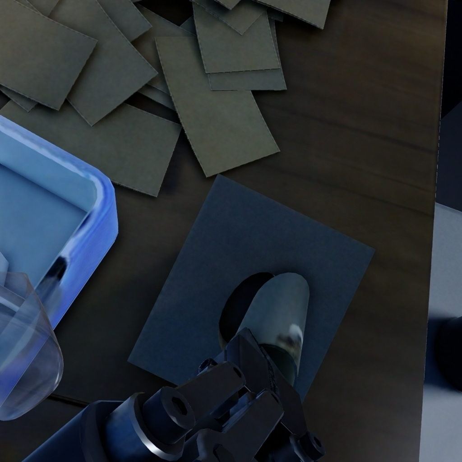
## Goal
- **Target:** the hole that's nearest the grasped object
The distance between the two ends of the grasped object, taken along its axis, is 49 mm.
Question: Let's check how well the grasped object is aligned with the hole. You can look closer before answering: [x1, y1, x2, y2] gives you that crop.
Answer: [130, 170, 370, 410]
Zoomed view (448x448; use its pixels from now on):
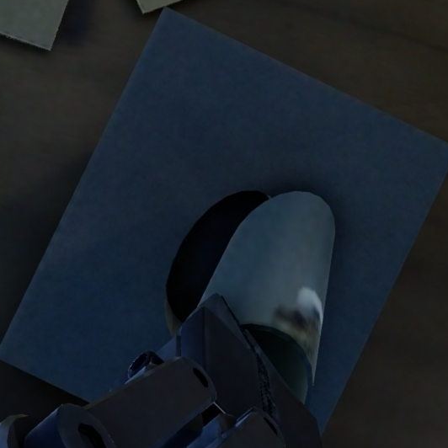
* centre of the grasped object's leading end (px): x=278, y=248
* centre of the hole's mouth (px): x=225, y=271
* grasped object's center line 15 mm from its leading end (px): x=266, y=289
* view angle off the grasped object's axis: 38°
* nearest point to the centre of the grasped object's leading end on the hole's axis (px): x=228, y=279
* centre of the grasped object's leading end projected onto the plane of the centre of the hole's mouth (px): x=273, y=242

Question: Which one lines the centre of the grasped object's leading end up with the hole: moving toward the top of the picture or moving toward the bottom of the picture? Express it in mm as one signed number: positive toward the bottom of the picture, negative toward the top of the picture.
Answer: 7.1

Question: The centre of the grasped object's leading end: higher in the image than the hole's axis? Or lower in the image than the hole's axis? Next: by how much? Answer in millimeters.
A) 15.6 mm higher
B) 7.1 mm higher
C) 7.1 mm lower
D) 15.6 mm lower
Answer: B

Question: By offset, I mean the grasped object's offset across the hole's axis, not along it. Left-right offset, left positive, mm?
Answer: -11.5 mm

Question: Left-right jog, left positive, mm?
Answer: 11.5 mm

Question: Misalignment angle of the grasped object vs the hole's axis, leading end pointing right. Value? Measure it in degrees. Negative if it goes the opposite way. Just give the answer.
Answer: 16

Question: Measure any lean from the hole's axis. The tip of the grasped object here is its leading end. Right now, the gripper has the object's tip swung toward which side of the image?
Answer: Right

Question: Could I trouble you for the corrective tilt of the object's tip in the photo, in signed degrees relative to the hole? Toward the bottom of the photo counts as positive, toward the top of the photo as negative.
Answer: +29°

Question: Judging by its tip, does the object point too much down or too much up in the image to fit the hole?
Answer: up
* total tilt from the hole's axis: 34°
